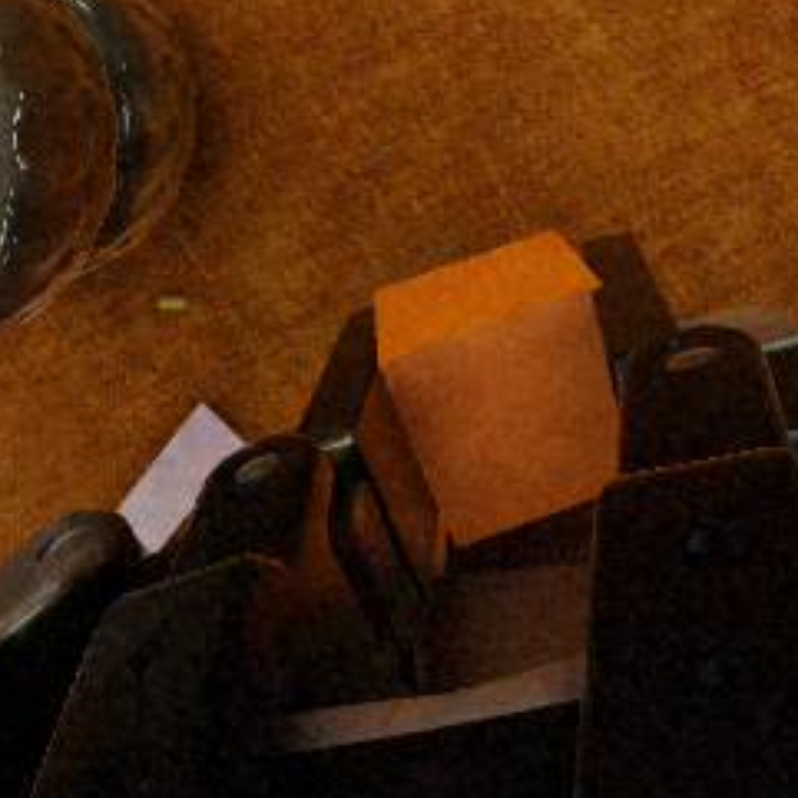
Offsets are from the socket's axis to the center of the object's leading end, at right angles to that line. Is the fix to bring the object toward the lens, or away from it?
Away from the lens, 1.9 mm.
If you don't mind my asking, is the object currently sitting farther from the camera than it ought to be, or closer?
closer
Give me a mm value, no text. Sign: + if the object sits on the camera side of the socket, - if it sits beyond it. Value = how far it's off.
1.9
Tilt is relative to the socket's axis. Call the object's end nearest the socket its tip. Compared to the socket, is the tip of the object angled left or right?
Right.
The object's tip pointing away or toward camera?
toward
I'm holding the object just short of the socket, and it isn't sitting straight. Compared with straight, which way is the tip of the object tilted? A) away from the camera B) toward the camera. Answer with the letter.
B
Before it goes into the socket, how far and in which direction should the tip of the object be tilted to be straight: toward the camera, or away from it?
10° away from the camera
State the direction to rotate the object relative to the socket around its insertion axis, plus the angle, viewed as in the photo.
clockwise, 10°
